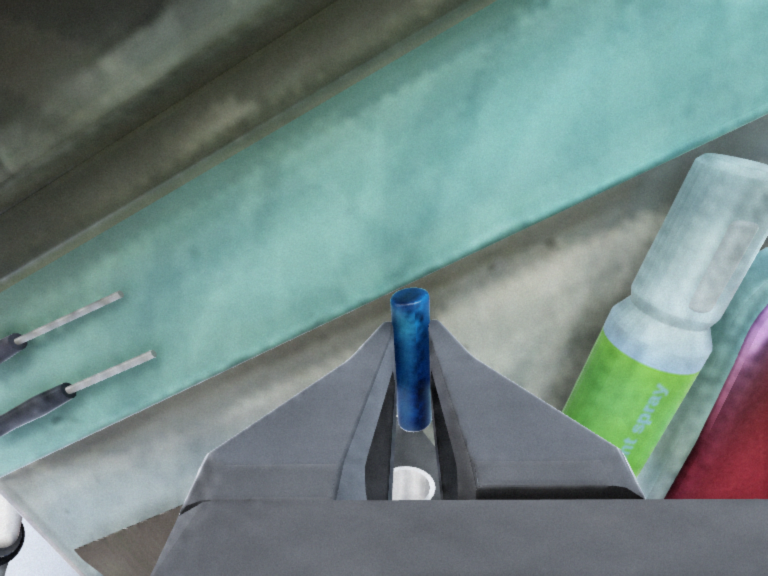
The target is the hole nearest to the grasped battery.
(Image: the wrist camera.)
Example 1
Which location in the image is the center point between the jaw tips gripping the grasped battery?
[411, 339]
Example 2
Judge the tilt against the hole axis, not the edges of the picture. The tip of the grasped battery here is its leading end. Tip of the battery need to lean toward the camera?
Yes
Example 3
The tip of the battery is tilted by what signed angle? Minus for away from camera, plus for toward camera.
-5°
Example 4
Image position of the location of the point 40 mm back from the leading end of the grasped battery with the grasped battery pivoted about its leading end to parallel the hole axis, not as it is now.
[416, 298]
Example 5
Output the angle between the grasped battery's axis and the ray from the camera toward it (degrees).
49°
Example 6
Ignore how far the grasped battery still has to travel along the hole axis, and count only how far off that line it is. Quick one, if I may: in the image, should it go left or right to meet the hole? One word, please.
left
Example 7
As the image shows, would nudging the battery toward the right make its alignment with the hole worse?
Yes
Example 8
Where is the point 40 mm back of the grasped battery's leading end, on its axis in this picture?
[408, 304]
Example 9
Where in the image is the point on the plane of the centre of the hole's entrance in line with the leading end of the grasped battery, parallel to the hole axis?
[414, 481]
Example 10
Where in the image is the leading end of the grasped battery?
[415, 421]
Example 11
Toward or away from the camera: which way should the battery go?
Toward the camera
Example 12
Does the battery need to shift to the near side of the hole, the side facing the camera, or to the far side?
near
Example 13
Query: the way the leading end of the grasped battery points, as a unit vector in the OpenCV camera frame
[0.07, 0.90, 0.42]
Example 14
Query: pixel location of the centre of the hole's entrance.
[404, 487]
